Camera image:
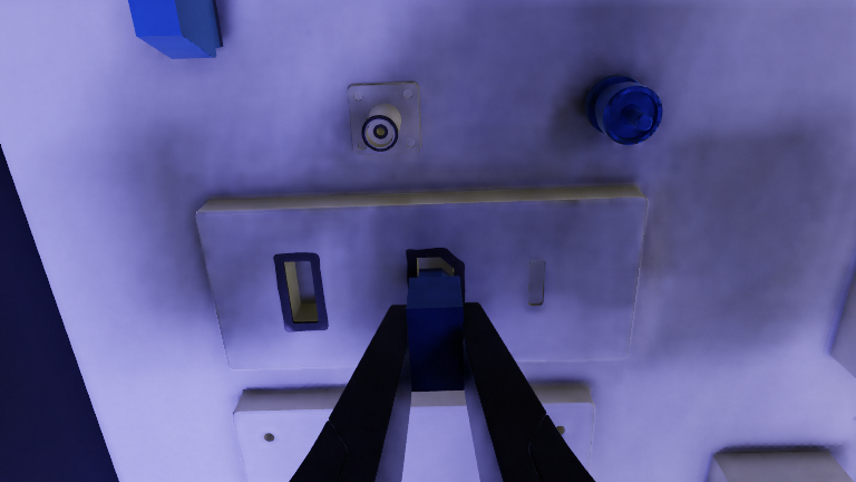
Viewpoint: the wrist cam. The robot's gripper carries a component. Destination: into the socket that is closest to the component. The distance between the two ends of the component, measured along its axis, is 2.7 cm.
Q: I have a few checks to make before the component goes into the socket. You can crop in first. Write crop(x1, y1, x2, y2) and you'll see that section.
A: crop(370, 200, 550, 380)
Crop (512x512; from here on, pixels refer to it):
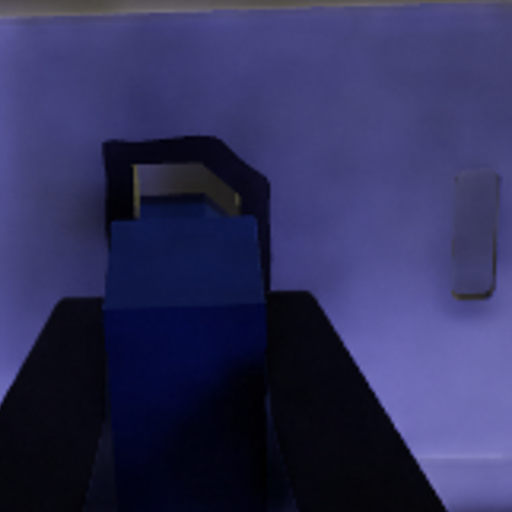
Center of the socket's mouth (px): [188, 249]
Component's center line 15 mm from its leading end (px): [188, 354]
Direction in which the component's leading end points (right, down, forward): [0.01, -0.34, 0.94]
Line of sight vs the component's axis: 26°
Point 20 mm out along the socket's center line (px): [190, 363]

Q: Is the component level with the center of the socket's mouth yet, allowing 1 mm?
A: No
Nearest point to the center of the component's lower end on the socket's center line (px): [189, 283]
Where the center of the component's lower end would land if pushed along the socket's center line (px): [186, 241]

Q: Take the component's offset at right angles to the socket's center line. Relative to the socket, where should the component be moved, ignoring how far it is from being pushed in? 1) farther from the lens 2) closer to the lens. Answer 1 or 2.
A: 1

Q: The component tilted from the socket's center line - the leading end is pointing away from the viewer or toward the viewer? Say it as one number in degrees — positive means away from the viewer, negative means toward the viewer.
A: 4
